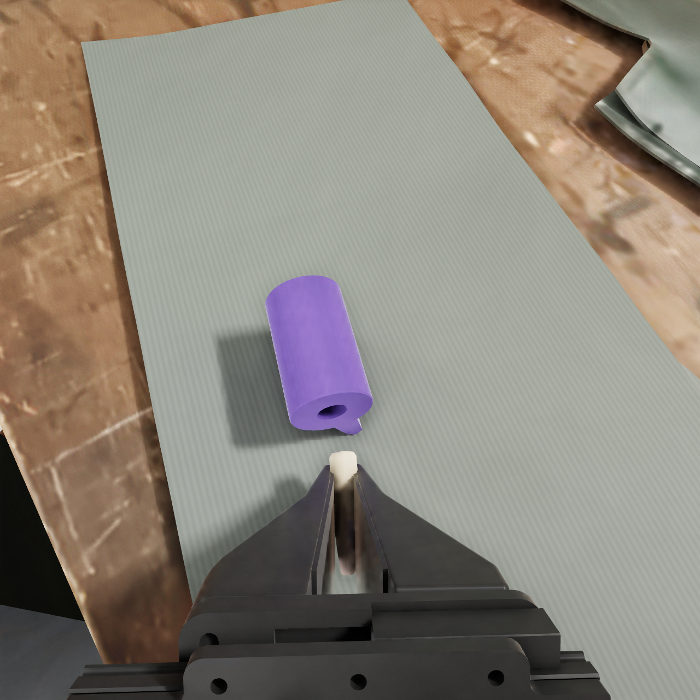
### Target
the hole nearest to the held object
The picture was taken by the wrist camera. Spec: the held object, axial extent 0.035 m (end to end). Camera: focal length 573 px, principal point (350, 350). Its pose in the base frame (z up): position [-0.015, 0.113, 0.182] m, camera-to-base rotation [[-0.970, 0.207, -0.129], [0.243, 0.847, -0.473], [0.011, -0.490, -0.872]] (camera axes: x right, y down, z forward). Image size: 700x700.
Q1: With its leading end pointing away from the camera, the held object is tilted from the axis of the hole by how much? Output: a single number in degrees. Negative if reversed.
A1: -16
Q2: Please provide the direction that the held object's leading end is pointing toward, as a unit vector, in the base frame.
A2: [-0.16, -0.94, 0.29]
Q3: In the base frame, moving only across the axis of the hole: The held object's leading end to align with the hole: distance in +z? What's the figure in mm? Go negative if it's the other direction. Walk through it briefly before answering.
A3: Move right ≈ -0.2 mm, along [-1.00, 0.00, 0.08]
Move away from the camera ≈ 0.5 mm, along [-0.08, 0.00, -1.00]
z: -0.2 × 0.08 + 0.5 × -1.0 = -0.5 mm
=> -0.5
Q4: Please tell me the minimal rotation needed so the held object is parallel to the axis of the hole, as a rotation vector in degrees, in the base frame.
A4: [17, 0, 9]
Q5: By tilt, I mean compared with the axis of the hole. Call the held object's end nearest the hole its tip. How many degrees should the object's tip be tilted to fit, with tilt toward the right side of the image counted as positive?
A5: -11°
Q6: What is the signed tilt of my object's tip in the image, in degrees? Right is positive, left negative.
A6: 11°
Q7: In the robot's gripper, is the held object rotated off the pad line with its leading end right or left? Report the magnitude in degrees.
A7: 3° left
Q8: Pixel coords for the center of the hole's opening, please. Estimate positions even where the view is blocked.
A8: (332, 412)
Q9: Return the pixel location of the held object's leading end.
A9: (342, 451)
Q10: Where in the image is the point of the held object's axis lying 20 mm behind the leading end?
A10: (347, 519)
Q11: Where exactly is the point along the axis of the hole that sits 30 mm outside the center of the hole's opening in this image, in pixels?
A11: (355, 505)
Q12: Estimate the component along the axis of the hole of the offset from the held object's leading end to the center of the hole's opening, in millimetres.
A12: 13.2
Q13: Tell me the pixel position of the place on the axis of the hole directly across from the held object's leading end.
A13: (342, 451)
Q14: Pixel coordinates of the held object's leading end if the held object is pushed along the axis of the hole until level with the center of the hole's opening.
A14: (332, 411)
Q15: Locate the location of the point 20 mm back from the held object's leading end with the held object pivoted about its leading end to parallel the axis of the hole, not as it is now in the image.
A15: (359, 516)
